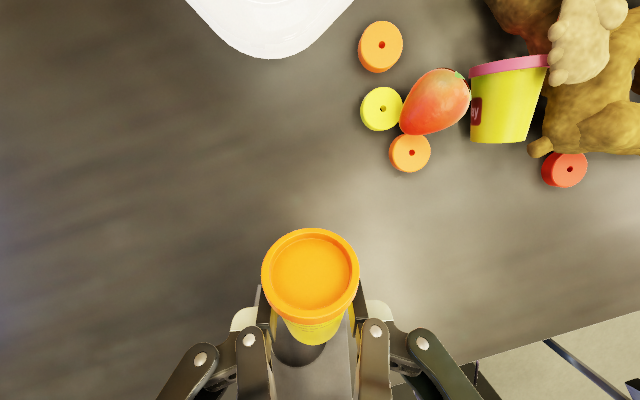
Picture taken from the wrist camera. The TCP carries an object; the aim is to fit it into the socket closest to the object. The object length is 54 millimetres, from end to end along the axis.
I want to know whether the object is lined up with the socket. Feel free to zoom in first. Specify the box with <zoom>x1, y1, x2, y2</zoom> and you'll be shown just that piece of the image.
<zoom>200, 210, 390, 400</zoom>
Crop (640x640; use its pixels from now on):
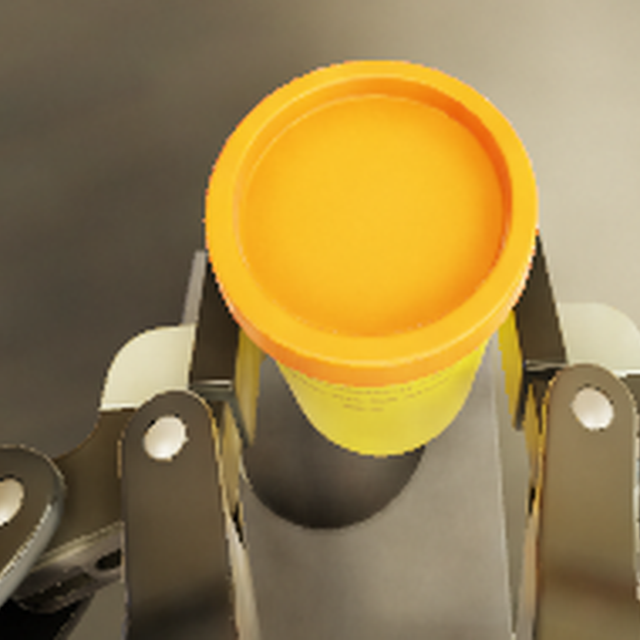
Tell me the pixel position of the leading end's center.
(382, 345)
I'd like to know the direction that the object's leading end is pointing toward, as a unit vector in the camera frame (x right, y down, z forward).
[0.01, 0.76, 0.65]
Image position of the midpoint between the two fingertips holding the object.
(374, 191)
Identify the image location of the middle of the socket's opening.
(331, 401)
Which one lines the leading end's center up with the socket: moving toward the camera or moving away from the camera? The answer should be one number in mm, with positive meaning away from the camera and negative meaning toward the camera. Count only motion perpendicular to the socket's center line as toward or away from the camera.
-2.9
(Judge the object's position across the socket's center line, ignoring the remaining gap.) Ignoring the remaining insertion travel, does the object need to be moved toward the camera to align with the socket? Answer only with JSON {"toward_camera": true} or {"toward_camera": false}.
{"toward_camera": true}
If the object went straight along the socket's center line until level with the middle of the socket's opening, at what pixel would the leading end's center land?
(383, 376)
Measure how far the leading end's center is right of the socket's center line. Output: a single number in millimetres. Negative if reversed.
+11.4
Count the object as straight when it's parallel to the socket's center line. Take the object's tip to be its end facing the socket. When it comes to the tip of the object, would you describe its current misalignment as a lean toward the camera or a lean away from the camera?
Toward
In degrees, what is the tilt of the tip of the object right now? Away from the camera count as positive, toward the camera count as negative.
-4.9°
